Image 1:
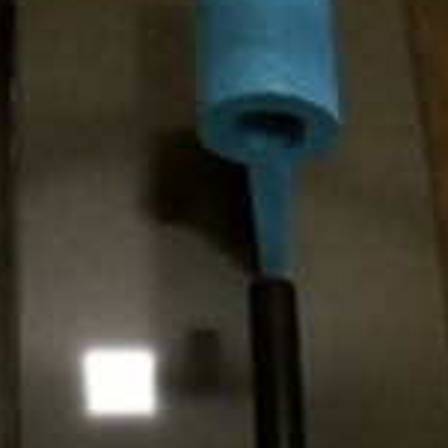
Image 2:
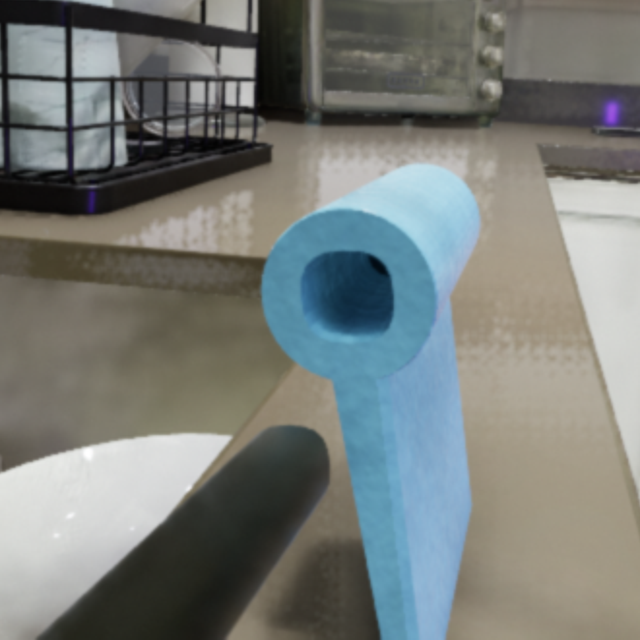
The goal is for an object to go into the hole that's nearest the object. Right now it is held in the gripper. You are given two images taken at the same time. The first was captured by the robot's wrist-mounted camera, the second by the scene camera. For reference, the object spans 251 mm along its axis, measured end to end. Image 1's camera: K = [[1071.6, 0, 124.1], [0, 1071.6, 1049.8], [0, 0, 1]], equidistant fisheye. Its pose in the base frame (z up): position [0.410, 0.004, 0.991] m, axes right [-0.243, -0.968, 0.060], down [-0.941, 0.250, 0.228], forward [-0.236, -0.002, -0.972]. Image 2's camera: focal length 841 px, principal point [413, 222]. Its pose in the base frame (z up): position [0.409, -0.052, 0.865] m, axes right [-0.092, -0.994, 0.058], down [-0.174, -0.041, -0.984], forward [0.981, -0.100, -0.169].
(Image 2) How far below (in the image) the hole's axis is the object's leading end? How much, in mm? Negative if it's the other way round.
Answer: +10
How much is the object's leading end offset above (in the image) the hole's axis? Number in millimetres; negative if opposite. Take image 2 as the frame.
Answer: -10
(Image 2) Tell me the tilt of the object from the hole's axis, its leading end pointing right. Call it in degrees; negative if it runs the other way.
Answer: -1.0
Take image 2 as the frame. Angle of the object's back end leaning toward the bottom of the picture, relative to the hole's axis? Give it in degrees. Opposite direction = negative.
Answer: -6.1
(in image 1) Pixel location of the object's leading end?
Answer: [271, 285]
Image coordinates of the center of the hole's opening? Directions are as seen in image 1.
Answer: [267, 131]
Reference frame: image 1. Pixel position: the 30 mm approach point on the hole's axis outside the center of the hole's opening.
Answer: [272, 278]
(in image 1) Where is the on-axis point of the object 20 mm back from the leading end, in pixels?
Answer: [277, 386]
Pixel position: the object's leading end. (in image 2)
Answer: [294, 460]
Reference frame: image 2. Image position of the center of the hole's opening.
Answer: [346, 297]
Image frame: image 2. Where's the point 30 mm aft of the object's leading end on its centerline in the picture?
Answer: [155, 622]
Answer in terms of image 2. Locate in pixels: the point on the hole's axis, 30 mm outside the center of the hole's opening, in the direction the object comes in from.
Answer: [267, 377]
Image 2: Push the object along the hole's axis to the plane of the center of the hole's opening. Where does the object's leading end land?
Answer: [356, 371]
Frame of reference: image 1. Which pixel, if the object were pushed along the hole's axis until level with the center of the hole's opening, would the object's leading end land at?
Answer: [267, 161]
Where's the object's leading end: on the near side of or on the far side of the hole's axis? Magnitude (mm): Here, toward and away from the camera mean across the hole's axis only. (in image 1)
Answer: Far side, 10 mm
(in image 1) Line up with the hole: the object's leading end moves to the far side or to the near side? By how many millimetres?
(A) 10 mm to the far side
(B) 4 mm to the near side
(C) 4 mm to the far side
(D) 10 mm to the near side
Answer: D
